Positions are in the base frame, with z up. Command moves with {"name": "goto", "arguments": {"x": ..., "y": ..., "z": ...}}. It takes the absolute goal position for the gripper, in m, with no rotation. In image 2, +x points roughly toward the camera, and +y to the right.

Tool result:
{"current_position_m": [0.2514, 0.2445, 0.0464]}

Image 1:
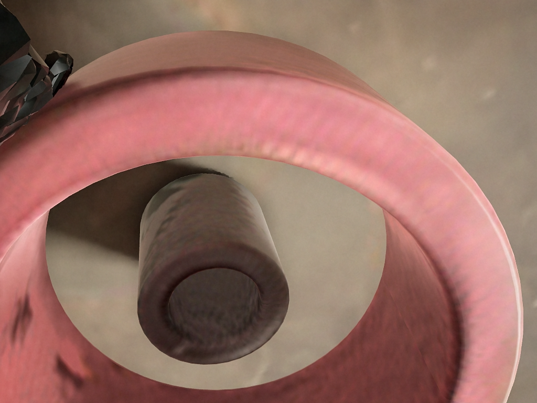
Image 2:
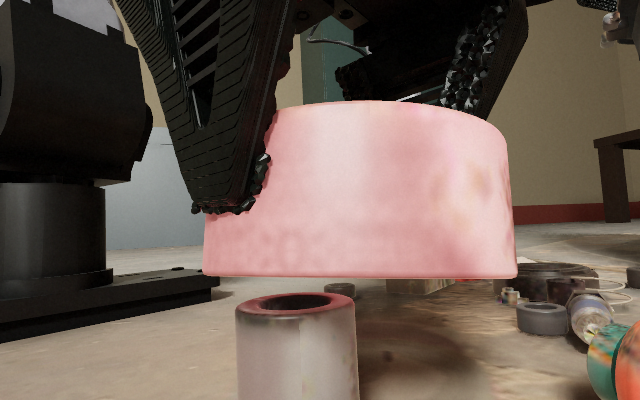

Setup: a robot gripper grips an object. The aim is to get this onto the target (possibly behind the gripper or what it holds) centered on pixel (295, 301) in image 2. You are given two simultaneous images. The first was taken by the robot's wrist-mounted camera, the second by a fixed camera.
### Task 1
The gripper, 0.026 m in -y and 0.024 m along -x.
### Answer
{"name": "goto", "arguments": {"x": 0.2274, "y": 0.2185, "z": 0.0464}}
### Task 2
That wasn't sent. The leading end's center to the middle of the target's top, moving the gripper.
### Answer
{"name": "goto", "arguments": {"x": 0.2529, "y": 0.2302, "z": 0.0415}}
